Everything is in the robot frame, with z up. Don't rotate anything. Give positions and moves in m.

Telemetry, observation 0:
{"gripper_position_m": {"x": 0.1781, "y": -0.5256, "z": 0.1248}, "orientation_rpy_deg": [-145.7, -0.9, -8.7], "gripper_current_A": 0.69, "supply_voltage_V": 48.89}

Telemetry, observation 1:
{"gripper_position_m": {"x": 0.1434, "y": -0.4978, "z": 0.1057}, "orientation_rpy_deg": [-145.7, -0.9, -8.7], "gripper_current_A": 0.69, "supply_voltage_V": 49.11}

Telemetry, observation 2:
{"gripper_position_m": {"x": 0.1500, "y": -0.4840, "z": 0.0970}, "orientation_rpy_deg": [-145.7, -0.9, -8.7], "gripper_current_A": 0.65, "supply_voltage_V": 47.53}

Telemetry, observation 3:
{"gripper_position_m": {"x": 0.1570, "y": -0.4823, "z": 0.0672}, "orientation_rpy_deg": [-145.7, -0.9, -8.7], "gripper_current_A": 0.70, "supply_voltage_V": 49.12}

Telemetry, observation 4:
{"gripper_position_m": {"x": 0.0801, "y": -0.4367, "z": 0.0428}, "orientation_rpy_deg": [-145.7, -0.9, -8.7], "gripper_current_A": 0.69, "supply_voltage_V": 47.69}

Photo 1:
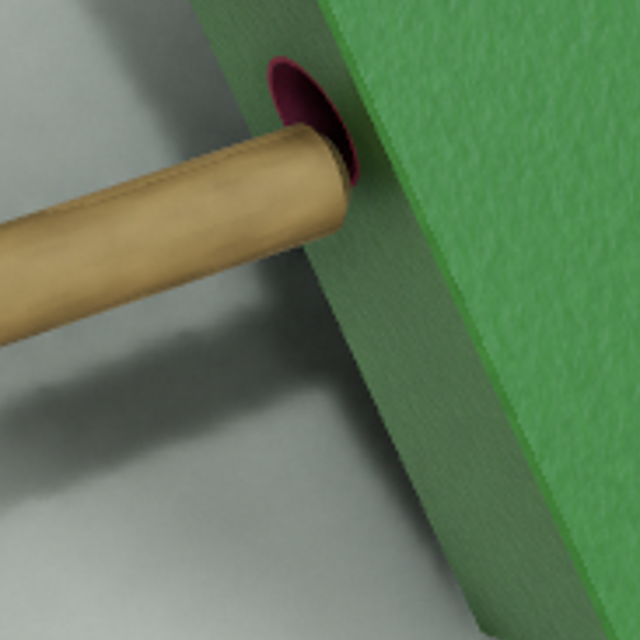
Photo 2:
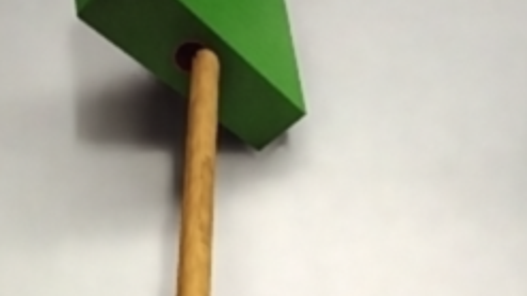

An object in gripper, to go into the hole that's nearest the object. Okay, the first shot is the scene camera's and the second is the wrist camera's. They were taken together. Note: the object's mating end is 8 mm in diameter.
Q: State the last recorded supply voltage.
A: 47.69 V
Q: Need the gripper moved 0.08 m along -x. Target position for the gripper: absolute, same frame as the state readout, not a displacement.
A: {"x": 0.0001, "y": -0.4367, "z": 0.0428}
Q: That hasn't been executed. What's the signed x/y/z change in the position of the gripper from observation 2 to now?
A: {"x": -0.0699, "y": 0.0473, "z": -0.0542}
